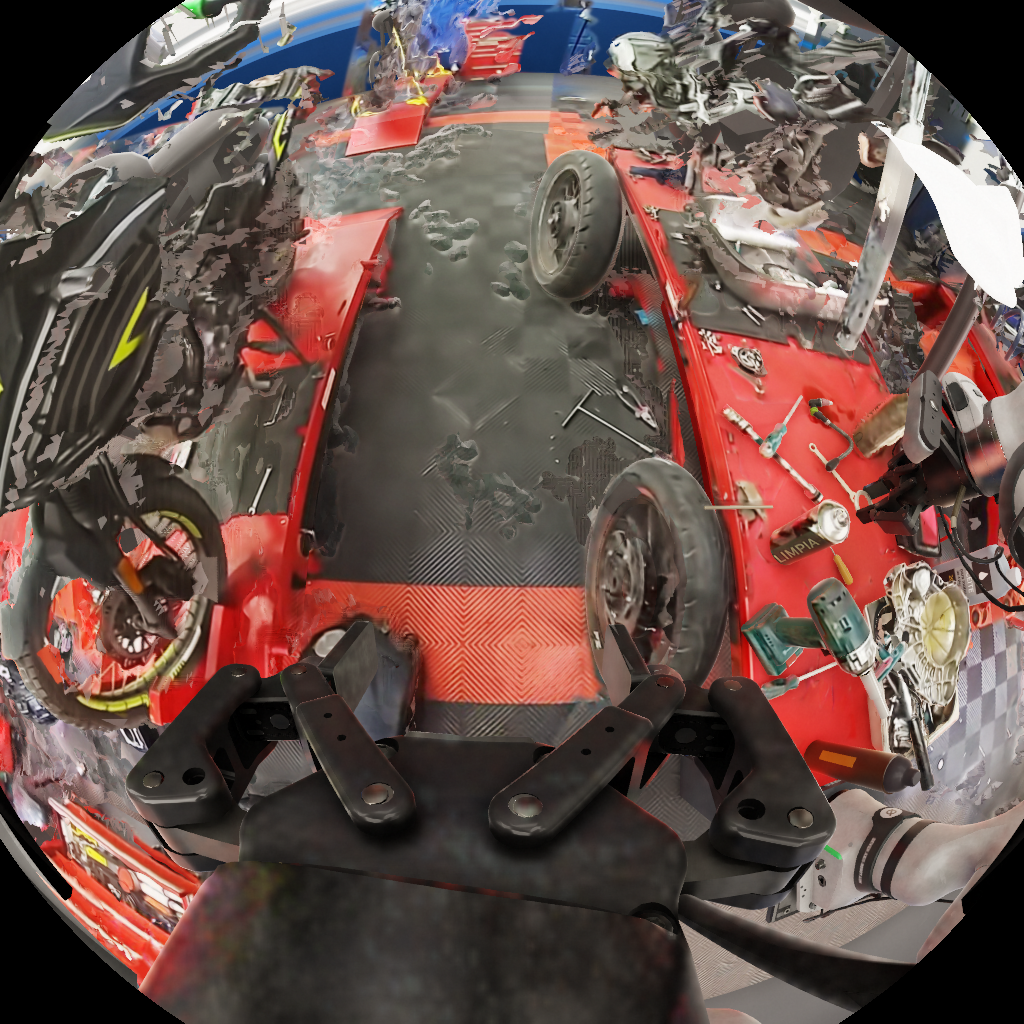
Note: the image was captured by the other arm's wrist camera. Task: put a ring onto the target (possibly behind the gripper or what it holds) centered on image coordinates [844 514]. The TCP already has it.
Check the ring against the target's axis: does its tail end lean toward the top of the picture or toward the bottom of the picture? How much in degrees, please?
down, 7°
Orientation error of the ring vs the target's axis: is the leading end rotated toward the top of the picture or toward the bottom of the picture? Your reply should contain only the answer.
up
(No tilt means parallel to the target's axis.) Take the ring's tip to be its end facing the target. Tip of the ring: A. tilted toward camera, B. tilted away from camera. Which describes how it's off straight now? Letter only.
A
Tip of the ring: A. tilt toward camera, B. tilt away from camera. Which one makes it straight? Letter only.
B
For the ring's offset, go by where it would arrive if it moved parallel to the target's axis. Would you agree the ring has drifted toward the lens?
No
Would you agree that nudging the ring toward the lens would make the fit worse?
No
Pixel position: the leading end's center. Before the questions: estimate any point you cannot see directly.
(862, 505)
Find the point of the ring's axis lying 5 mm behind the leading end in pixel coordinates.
(865, 504)
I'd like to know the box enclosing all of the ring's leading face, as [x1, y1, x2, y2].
[853, 491, 870, 520]
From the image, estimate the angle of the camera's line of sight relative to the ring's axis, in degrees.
54°
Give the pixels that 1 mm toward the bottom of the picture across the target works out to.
0.7
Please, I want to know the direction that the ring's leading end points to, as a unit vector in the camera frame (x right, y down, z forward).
[-0.08, 0.24, 0.97]
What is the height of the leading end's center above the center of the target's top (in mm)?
32 mm
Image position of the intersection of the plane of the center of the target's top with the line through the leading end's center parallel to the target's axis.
(848, 513)
